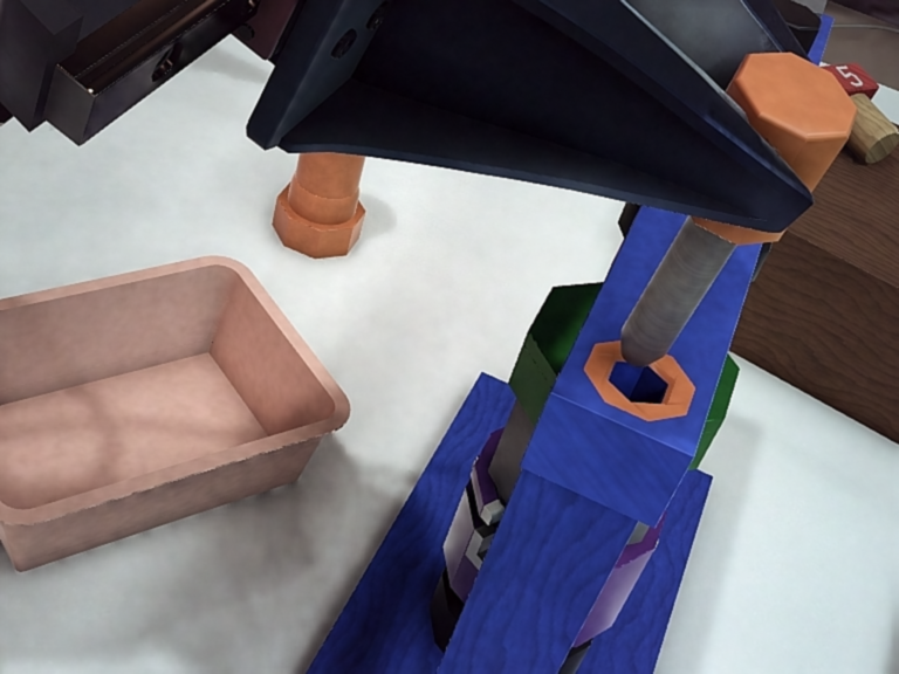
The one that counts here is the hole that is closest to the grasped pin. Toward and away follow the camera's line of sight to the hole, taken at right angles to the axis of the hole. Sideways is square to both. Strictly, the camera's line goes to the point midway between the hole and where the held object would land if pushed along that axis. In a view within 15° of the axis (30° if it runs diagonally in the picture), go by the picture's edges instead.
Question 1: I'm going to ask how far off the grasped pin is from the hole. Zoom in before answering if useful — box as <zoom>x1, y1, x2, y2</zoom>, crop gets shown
<zoom>510, 150, 810, 450</zoom>
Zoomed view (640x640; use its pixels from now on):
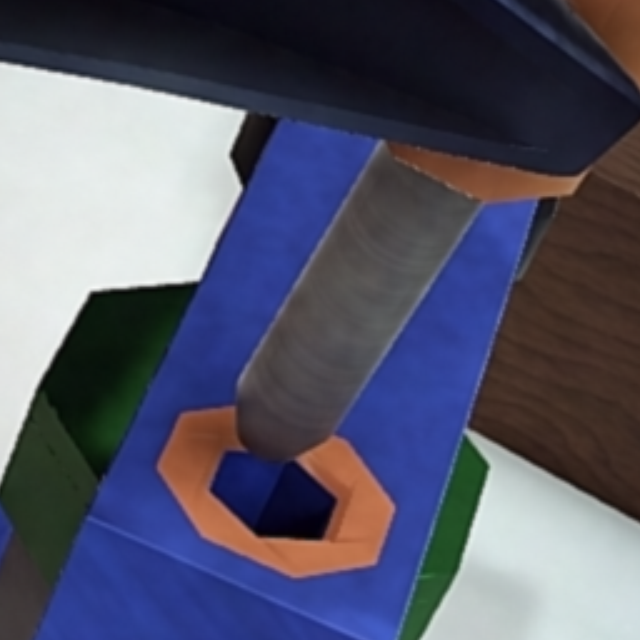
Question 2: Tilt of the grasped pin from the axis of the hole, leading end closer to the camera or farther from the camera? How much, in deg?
8.3° farther
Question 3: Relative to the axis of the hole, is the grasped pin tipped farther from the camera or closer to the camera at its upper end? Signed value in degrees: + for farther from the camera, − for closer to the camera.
-8.3
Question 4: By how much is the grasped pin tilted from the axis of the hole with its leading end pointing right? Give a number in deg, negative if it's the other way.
-4.7
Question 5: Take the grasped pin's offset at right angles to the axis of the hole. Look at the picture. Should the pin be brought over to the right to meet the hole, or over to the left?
right
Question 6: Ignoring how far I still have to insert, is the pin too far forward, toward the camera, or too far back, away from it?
It's too far back.
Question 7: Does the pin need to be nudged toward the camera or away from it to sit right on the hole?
Toward it
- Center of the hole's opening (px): [276, 487]
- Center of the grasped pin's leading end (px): [267, 436]
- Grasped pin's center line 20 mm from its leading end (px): [351, 302]
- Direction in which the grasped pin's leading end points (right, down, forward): [-0.26, 0.60, 0.75]
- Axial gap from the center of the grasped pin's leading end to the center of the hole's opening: 3.8 mm
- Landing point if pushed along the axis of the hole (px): [253, 465]
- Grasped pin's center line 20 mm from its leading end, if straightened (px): [343, 275]
